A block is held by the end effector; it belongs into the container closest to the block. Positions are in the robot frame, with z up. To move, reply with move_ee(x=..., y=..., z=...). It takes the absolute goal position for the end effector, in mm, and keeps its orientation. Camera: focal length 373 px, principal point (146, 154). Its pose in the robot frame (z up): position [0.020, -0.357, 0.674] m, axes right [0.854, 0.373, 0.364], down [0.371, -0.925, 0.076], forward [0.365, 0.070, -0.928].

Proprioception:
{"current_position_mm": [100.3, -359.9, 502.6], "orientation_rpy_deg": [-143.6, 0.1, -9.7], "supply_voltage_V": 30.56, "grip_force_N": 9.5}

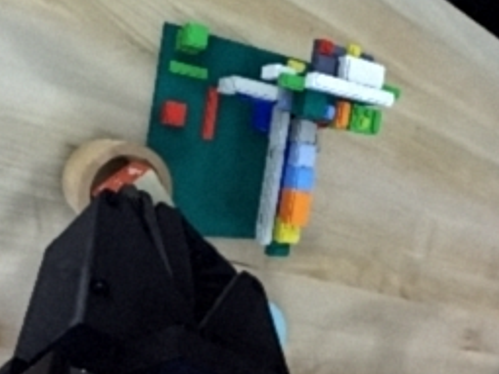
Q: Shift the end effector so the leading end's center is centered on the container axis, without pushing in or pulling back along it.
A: move_ee(x=101.1, y=-357.1, z=502.6)
